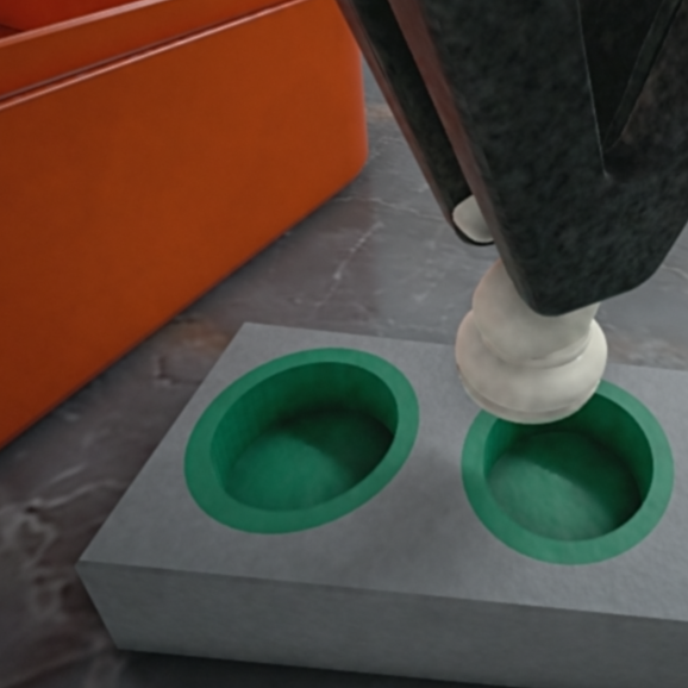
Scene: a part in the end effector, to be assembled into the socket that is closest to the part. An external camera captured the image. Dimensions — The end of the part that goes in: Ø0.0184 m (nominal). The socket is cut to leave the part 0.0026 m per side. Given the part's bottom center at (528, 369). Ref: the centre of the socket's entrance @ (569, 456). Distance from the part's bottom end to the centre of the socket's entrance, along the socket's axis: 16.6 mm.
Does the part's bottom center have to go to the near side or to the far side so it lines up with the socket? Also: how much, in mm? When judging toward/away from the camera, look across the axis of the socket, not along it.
0.4 mm to the far side
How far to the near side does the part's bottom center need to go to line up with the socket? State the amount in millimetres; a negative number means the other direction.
-0.4
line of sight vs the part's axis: 45°
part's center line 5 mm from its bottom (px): (533, 339)
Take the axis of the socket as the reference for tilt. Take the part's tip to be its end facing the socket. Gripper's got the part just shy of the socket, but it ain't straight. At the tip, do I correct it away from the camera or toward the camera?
Away
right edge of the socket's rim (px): (653, 464)
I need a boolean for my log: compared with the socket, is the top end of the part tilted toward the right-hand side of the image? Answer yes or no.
yes
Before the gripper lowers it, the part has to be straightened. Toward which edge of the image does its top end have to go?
Left
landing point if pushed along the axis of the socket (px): (521, 453)
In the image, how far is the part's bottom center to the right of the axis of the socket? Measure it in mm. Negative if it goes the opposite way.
-6.6
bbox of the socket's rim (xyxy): [483, 387, 653, 541]
